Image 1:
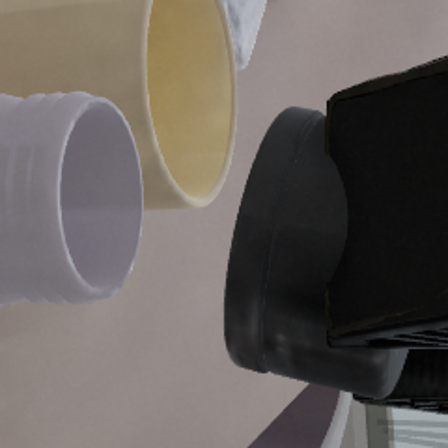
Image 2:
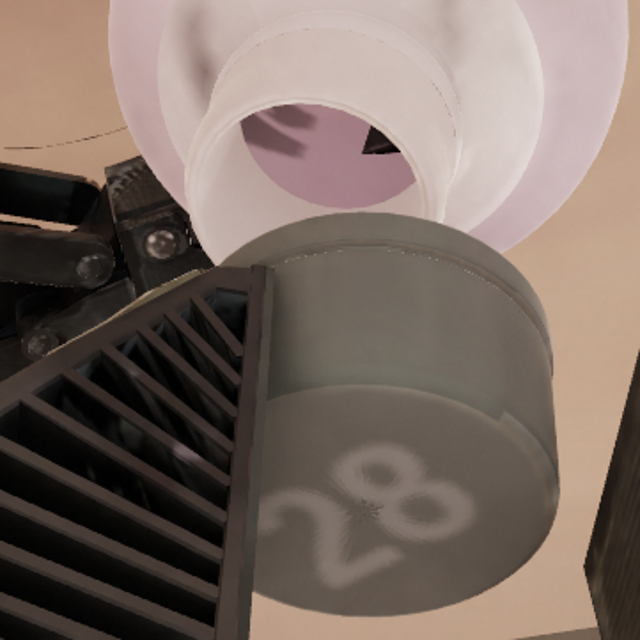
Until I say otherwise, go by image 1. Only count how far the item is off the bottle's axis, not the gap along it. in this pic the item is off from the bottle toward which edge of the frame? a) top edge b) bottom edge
b
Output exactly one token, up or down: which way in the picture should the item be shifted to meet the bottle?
up
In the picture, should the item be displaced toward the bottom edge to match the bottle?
No
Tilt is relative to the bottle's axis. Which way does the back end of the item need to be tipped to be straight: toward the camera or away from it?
The back end needs to be tipped toward the camera.
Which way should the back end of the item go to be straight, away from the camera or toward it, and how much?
Toward the camera, 4 degrees.
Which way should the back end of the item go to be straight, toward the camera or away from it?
Toward the camera, by 4°.
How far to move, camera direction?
7.1 mm toward the camera.
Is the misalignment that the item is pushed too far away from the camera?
Yes
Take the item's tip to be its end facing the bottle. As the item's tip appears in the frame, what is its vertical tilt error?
Tip tilted up
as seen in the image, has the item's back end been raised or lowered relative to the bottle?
it's been lowered.
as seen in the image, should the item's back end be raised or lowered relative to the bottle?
it should be raised.
